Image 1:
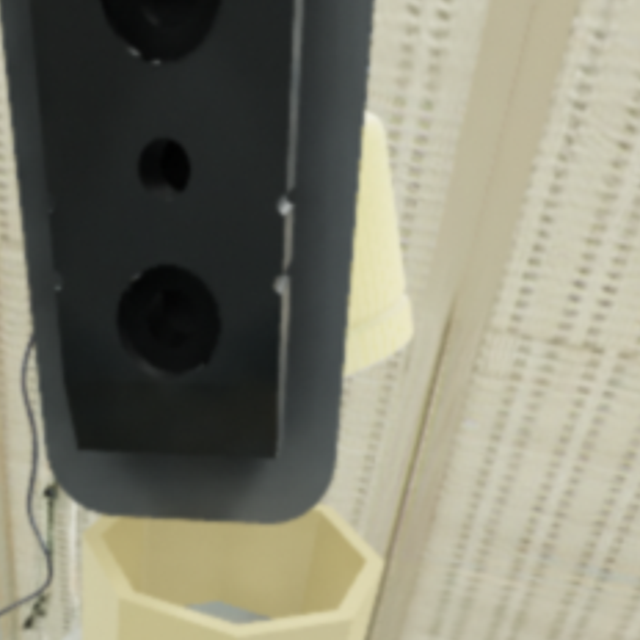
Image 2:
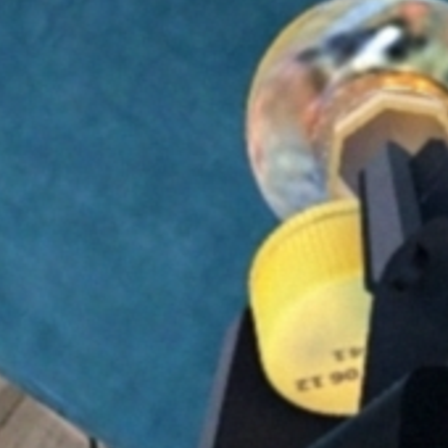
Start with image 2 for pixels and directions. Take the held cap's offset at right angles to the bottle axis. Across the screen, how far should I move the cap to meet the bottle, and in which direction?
10.5 mm to the right
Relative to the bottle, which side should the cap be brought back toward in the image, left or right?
Right
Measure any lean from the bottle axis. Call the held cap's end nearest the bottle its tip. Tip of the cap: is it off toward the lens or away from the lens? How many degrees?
Toward the lens, 20°
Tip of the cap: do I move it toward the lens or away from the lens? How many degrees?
Away from the lens, 20°
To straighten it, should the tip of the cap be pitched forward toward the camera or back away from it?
The tip should be pitched back away from the camera.
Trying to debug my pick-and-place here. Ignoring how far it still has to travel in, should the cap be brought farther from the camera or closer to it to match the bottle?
Closer
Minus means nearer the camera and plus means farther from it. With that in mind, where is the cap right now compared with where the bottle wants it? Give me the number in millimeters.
+14.8 mm
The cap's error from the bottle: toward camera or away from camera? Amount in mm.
Away from camera, 14.8 mm.
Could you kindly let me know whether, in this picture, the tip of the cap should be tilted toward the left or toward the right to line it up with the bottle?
The tip should be tilted toward the right.
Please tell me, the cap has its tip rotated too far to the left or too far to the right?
Too far to the left.
